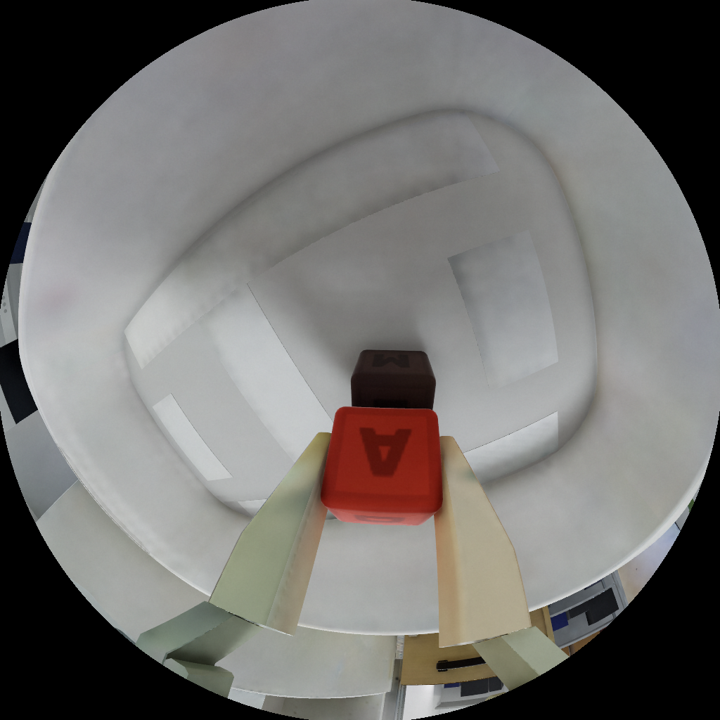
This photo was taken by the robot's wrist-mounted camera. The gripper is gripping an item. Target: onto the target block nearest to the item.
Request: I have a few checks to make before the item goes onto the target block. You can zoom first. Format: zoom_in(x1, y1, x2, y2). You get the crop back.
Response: zoom_in(280, 360, 500, 580)
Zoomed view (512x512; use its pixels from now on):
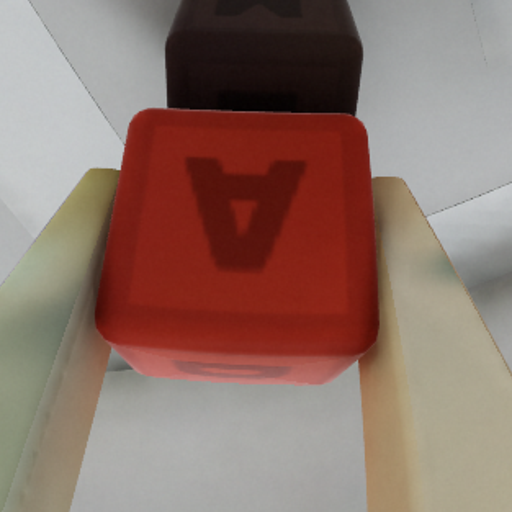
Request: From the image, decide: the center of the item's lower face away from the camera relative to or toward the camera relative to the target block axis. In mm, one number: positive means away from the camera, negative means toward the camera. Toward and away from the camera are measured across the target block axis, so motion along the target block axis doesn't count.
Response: 1
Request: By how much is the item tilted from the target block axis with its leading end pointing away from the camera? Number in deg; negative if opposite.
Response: -24
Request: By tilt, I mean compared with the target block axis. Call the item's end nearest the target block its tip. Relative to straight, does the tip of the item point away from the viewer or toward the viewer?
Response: toward
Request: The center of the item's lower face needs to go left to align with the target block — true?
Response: no
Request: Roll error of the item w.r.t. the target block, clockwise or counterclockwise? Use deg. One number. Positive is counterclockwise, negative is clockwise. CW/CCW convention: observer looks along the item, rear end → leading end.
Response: 0
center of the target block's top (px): [261, 128]
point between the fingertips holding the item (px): [243, 213]
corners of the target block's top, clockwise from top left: [166, 43], [362, 48], [341, 199], [173, 193]
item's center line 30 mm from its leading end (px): [236, 342]
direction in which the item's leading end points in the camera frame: [0.10, -0.71, 0.70]
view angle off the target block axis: 34°
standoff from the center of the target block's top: 9 mm
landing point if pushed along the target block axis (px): [249, 130]
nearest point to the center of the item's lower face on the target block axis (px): [260, 159]
